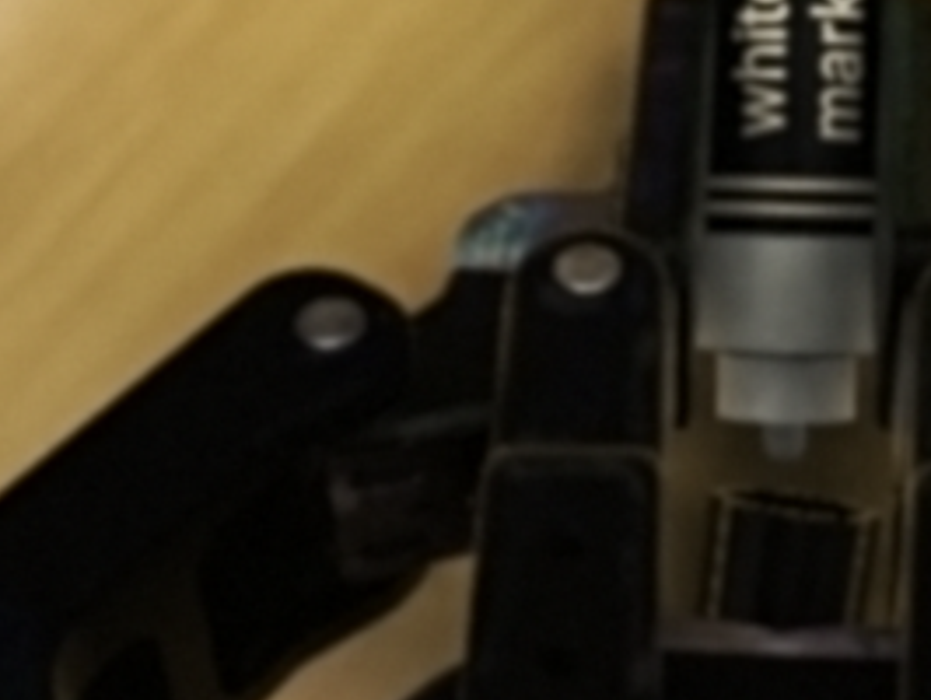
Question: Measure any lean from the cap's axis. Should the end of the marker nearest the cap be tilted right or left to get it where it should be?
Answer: left
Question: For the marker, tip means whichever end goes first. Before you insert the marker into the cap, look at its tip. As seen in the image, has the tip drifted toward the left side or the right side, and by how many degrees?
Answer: The right side, 7 degrees
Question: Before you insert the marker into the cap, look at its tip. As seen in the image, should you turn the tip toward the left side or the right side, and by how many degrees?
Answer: The left side, 7 degrees
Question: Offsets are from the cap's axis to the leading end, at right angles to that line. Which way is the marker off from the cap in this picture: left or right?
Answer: left
